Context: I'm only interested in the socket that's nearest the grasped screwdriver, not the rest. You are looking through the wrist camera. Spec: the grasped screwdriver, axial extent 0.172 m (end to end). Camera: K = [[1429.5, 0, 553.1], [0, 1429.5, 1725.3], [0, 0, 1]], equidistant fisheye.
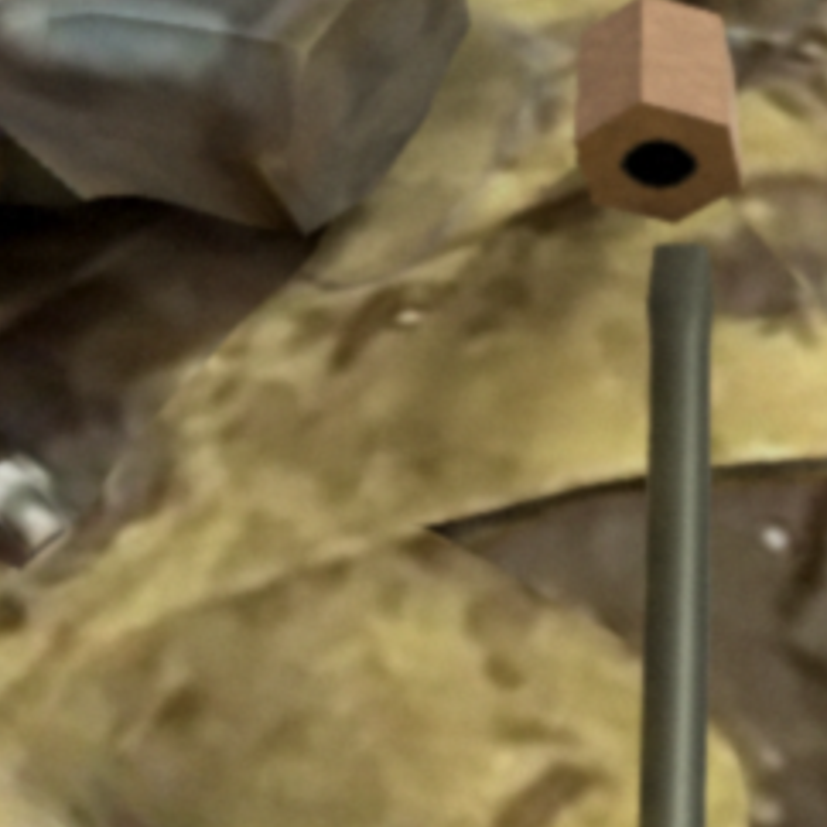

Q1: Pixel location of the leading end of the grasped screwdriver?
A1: (680, 246)

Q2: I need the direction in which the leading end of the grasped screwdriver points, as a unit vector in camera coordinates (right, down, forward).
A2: [0.04, -0.97, -0.24]

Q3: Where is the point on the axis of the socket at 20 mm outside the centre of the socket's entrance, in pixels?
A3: (659, 262)

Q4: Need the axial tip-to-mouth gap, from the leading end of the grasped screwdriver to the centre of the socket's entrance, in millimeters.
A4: 22.5 mm

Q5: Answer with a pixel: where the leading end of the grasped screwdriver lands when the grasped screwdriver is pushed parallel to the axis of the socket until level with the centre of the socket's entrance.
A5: (678, 136)

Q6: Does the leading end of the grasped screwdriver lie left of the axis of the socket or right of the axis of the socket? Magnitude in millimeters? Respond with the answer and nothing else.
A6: Right, 1.8 mm

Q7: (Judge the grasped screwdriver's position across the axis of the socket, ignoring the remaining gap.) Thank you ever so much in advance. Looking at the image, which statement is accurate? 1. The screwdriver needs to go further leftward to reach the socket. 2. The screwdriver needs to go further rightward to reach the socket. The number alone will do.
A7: 1

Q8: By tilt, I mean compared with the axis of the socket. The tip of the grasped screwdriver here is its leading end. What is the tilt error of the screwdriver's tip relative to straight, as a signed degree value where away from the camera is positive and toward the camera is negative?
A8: -11°

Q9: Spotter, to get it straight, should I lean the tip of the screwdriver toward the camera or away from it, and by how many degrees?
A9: Away from the camera, 11°

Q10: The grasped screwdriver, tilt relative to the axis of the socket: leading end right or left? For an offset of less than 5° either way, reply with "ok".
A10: ok

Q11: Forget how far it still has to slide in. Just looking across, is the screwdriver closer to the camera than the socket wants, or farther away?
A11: closer

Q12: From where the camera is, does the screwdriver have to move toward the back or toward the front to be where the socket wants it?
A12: back
